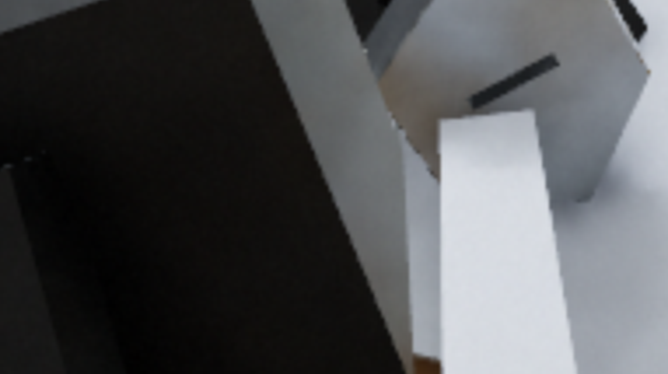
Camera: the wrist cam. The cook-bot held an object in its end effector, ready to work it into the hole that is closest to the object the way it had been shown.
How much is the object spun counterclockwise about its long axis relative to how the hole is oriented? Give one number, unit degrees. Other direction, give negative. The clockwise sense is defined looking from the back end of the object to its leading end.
-22
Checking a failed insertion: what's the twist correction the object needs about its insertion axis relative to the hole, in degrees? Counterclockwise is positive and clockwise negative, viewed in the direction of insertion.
22°
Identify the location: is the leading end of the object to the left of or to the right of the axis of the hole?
Left
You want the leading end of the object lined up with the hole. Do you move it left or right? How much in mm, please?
9.1 mm right
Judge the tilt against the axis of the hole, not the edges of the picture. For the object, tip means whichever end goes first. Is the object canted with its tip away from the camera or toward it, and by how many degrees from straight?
Tip away from the camera, 11°
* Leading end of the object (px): x=487, y=119
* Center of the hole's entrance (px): x=512, y=82
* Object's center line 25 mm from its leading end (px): x=491, y=168
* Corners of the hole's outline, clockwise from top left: x=465, y=99, x=552, y=52, x=559, y=64, x=473, y=110
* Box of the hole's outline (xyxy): [465, 52, 559, 110]
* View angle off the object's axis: 26°
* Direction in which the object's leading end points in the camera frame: [0.02, -0.25, 0.97]
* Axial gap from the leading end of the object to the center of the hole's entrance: 13.1 mm
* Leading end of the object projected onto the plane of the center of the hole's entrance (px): x=478, y=89
